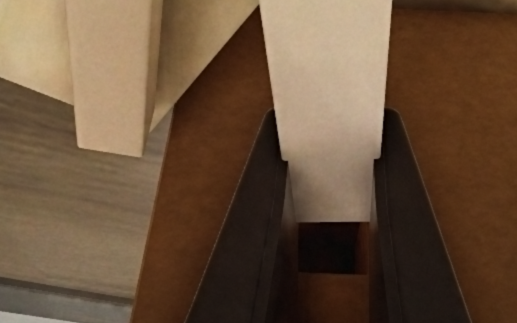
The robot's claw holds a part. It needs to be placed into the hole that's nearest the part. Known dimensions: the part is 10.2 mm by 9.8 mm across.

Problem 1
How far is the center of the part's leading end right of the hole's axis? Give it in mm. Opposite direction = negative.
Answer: 1.0
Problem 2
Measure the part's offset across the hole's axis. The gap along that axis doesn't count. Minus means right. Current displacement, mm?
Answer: -1.0 mm
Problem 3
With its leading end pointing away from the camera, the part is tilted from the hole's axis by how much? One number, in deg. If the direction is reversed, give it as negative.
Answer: 0
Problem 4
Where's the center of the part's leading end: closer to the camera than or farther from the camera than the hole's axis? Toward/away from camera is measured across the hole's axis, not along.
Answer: closer
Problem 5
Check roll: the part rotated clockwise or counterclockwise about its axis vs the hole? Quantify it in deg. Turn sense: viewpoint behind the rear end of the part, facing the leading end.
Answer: 1° counterclockwise
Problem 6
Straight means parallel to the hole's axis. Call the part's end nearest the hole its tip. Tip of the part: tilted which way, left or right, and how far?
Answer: 5° to the right
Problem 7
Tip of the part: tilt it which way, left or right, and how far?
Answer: 5° to the left
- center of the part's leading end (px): (333, 188)
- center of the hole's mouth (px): (320, 230)
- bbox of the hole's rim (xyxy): [269, 189, 368, 275]
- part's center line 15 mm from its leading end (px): (330, 111)
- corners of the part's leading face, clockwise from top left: (293, 157), (372, 156), (376, 222), (290, 223)
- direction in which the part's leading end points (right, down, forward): [0.07, 0.61, 0.79]
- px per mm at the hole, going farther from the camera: 6.2
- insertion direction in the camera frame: [-0.02, 0.60, 0.80]
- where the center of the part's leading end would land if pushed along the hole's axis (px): (325, 242)
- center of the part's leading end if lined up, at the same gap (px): (326, 175)
